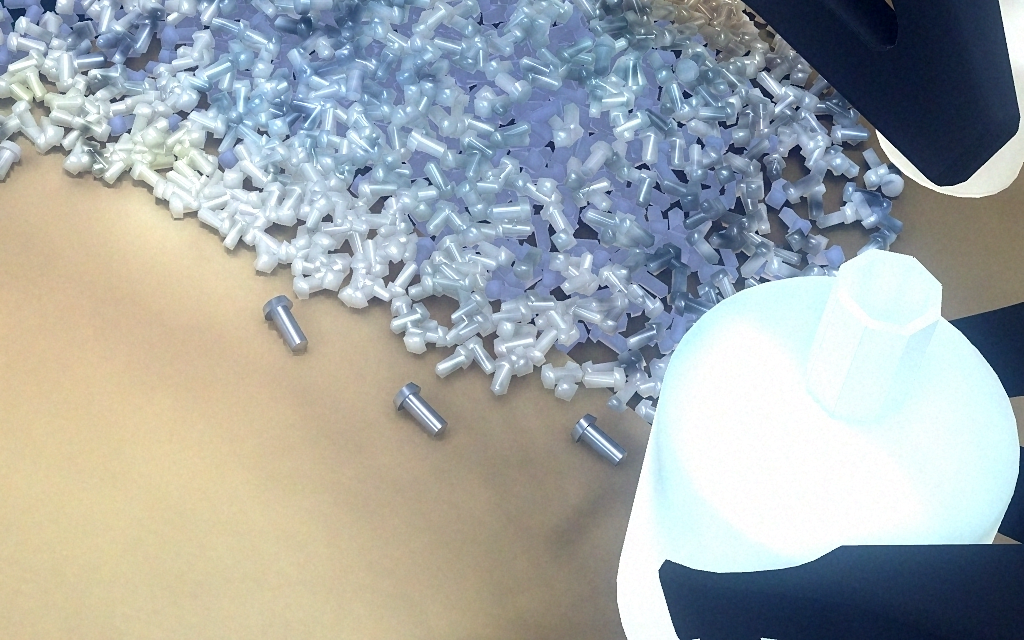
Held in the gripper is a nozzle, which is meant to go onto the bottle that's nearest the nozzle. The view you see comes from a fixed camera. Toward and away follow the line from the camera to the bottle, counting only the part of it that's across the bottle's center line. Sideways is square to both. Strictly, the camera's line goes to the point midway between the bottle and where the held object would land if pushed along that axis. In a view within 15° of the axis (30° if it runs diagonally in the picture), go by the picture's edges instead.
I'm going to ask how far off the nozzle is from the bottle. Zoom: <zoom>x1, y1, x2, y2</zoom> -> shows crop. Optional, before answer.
<zoom>424, 0, 1024, 600</zoom>
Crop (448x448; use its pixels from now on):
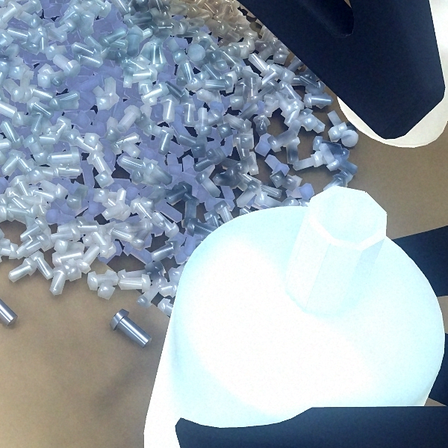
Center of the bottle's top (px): (348, 217)
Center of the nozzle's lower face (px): (391, 105)
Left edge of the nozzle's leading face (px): (338, 83)
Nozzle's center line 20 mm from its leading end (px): (438, 8)
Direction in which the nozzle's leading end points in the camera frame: [-0.22, 0.64, 0.74]
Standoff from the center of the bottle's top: 21.5 mm
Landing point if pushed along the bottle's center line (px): (357, 195)
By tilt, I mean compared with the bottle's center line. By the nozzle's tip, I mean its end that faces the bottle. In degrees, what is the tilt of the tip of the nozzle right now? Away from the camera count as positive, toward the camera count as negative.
-4°
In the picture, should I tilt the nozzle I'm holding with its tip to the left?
No
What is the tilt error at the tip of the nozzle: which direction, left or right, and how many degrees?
Left, 4°
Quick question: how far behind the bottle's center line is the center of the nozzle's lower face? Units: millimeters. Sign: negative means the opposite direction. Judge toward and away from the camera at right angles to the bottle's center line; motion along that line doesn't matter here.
5.0
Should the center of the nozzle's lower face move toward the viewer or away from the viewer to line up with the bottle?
Toward
